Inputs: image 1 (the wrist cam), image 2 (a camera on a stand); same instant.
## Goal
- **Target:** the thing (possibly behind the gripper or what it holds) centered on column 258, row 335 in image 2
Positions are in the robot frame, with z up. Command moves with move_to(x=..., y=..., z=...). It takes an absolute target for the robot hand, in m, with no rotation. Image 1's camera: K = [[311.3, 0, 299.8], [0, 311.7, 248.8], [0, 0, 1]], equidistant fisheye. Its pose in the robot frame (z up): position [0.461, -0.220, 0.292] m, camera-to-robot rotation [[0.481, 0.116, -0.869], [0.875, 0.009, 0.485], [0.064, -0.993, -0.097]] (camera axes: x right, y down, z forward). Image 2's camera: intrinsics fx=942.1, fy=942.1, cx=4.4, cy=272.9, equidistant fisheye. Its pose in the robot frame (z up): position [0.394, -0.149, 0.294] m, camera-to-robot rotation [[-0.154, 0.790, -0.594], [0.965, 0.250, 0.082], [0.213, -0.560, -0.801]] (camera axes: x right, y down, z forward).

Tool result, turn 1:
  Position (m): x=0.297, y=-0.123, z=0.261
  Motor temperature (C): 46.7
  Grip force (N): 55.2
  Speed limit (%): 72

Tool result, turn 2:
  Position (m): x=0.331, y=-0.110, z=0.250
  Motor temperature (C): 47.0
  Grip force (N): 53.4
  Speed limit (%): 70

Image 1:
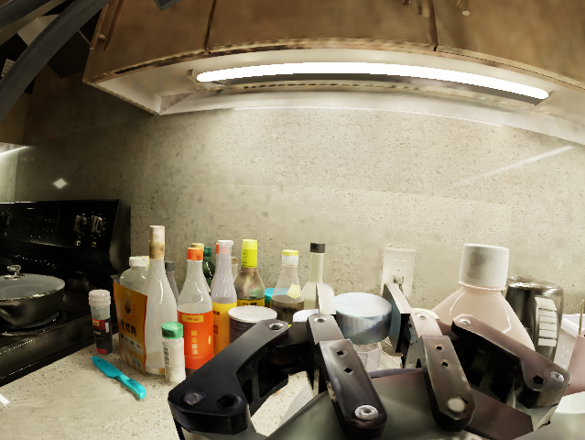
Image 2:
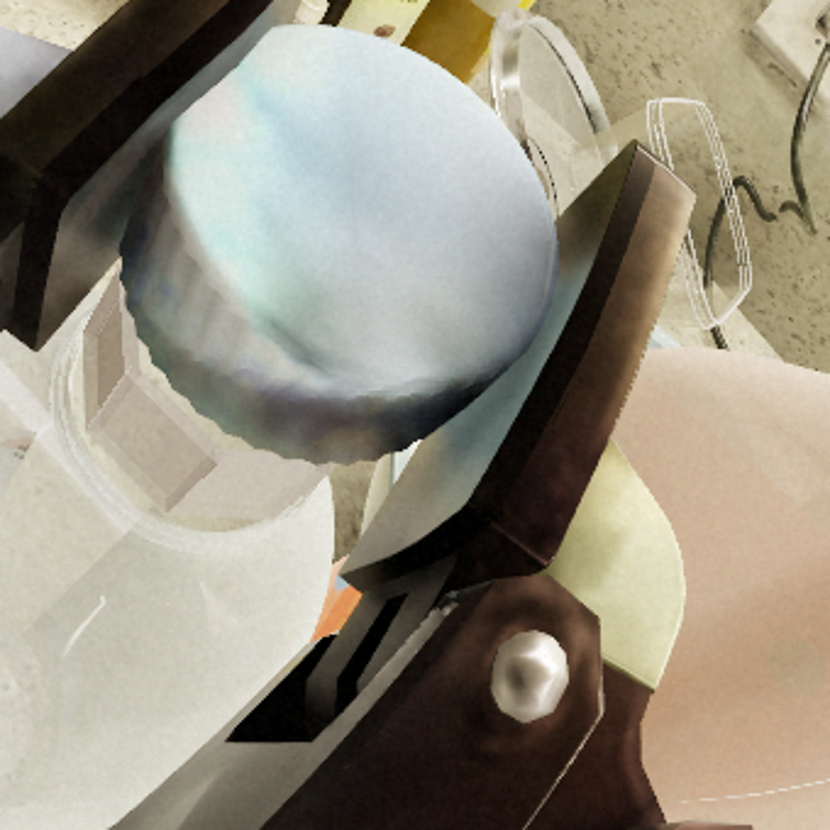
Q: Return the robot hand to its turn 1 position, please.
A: move_to(x=0.297, y=-0.123, z=0.261)
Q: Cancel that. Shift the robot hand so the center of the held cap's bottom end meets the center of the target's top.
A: move_to(x=0.333, y=-0.111, z=0.243)
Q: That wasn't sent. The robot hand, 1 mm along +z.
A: move_to(x=0.331, y=-0.110, z=0.251)
